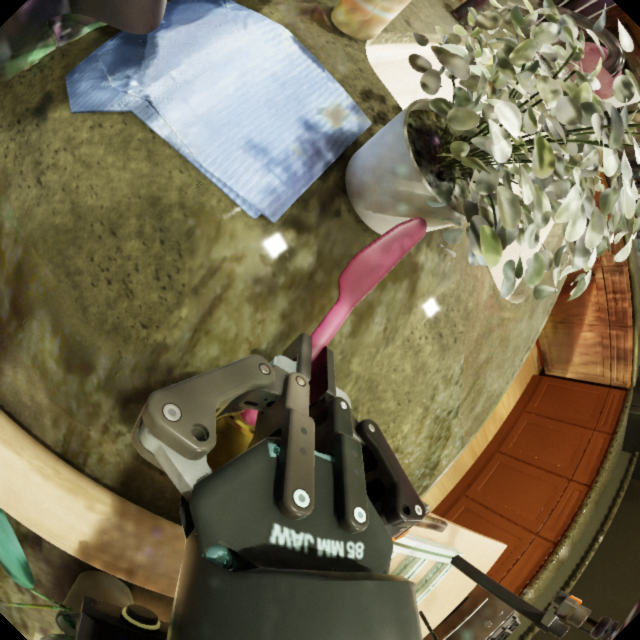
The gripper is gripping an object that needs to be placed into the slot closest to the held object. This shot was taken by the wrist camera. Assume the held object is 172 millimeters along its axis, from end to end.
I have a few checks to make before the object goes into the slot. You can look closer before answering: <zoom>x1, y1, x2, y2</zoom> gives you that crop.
<zoom>200, 380, 300, 480</zoom>
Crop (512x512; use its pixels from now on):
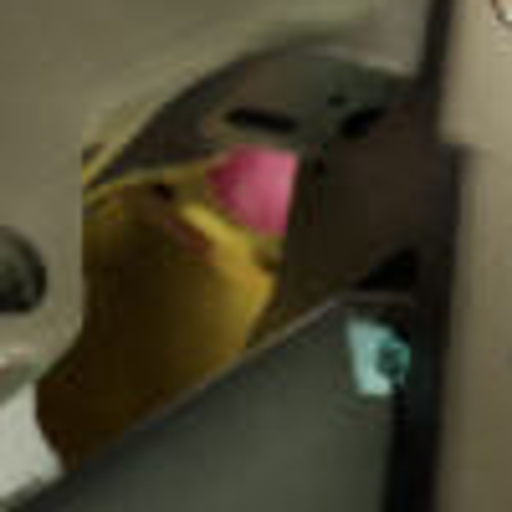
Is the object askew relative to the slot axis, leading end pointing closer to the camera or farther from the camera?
farther
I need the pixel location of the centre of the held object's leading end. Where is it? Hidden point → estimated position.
(238, 221)
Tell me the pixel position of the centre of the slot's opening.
(225, 235)
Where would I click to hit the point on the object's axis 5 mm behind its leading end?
(262, 193)
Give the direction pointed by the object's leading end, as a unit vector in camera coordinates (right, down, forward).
[-0.63, 0.77, -0.02]
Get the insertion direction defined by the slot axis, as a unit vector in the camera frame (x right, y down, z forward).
[-0.62, 0.75, -0.23]
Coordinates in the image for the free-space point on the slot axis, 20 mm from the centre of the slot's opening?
(327, 111)
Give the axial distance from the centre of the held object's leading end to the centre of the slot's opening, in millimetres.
2.3 mm
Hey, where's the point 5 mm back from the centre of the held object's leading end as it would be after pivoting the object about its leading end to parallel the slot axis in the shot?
(263, 191)
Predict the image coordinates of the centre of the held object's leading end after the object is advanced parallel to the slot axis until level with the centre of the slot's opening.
(227, 235)
